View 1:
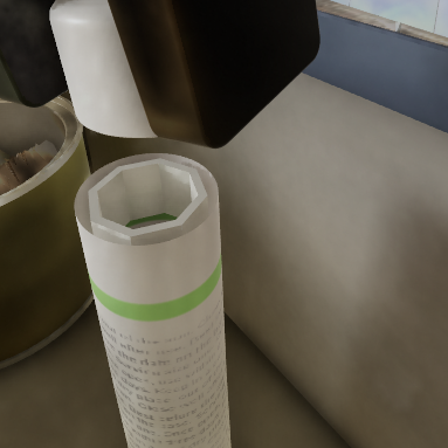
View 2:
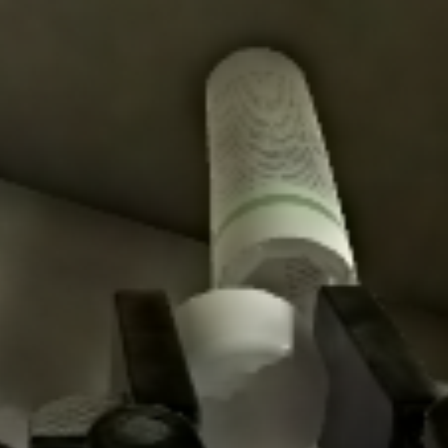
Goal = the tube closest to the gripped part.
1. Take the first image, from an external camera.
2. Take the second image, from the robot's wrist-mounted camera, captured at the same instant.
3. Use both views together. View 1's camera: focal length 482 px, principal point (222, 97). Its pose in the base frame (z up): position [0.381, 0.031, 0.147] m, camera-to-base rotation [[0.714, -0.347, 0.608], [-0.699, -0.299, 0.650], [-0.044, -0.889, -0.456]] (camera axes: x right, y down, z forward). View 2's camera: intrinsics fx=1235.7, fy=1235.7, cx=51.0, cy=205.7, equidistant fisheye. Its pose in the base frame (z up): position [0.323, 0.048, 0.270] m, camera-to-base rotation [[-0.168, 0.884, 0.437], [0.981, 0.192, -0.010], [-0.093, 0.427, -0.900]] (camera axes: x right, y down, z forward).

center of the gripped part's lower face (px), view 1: (171, 92)
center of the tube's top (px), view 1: (147, 193)
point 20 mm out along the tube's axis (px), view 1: (130, 81)
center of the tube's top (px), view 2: (286, 300)
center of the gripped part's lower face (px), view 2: (231, 359)
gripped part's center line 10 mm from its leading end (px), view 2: (241, 398)
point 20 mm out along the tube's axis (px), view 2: (296, 368)
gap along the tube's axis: 22 mm
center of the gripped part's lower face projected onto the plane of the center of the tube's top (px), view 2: (226, 285)
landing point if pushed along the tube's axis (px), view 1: (184, 223)

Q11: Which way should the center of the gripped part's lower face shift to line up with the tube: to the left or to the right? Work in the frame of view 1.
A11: left

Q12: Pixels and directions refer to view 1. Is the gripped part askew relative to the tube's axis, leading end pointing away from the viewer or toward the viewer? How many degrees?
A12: toward, 5°

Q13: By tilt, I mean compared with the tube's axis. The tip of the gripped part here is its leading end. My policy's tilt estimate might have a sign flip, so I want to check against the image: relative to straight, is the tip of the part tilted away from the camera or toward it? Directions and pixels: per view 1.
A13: The tip is tilted toward the camera.

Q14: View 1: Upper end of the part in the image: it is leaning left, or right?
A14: left

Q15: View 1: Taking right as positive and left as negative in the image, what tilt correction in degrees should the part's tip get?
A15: -4°

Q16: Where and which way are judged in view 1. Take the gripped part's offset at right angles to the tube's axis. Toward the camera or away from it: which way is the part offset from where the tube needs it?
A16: Toward

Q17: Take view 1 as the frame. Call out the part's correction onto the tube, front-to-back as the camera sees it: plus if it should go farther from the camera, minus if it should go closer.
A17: +9 mm

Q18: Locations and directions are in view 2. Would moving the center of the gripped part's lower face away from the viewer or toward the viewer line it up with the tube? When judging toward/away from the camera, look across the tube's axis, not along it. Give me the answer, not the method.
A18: away

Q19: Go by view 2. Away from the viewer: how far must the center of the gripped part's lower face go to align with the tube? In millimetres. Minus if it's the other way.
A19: 4
